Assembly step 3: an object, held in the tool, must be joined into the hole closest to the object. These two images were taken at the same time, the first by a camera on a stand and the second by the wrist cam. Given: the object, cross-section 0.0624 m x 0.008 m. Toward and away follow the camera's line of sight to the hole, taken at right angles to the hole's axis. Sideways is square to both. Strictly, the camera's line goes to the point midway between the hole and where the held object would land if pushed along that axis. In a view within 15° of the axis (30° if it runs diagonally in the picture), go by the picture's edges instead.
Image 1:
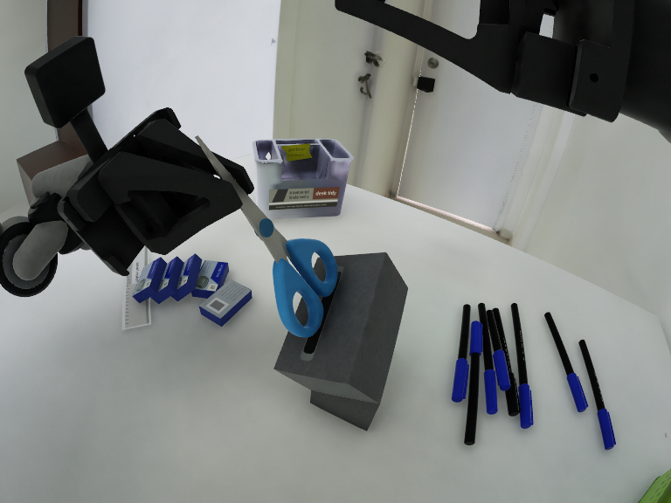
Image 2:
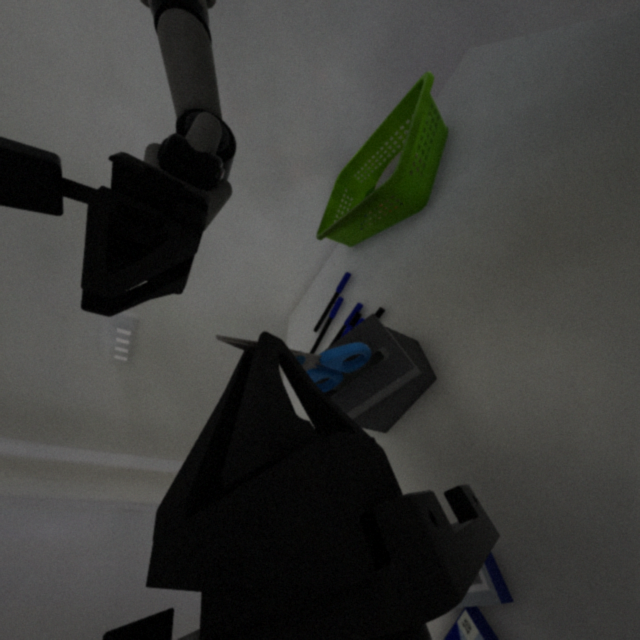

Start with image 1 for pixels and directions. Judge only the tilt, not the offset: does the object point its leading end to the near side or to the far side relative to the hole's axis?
Far side
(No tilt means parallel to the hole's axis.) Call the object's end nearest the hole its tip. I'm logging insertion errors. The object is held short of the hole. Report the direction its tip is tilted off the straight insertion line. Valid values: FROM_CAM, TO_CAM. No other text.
FROM_CAM
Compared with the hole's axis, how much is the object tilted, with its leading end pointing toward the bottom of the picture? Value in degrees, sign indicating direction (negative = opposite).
4.5
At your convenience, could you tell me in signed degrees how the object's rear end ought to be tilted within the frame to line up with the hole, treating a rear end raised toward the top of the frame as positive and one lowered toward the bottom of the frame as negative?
-4.5°
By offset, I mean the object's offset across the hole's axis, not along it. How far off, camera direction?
1.3 mm too close to the camera.
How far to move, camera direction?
1.3 mm away from the camera.
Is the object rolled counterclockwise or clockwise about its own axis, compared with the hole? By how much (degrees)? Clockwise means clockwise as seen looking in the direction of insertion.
Counterclockwise, 0.5 deg
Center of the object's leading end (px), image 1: (324, 305)
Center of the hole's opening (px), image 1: (323, 310)
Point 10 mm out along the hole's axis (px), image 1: (315, 302)
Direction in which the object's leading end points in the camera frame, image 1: [0.41, 0.65, 0.64]
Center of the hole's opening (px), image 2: (352, 374)
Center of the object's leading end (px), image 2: (347, 372)
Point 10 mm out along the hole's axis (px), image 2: (348, 373)
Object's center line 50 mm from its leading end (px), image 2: (316, 364)
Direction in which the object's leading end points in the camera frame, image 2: [0.53, 0.29, 0.80]
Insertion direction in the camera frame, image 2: [0.46, 0.28, 0.84]
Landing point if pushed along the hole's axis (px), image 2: (349, 373)
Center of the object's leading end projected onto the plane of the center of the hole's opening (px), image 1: (327, 307)
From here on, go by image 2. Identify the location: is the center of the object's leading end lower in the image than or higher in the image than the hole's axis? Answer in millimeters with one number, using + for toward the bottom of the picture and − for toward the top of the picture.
-0.5
